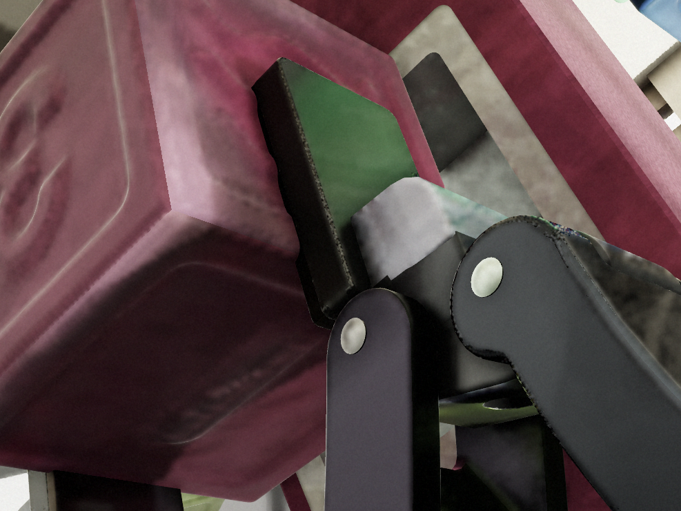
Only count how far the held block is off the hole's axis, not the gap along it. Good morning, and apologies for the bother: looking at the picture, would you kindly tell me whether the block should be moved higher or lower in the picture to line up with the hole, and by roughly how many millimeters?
Higher, by 2.7 mm

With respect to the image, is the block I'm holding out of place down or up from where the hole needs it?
down

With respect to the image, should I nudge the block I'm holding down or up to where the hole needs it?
up

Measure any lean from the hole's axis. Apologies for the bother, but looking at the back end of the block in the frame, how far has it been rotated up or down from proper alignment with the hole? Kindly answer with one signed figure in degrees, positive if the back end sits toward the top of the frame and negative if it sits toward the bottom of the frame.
+5°

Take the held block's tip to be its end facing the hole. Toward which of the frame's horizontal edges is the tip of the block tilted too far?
Toward the bottom edge

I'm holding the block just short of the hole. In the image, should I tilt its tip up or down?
Up

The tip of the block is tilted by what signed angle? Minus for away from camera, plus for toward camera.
+8°

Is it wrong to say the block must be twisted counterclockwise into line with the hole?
No

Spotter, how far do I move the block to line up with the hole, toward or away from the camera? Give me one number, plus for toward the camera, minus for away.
+1.9 mm
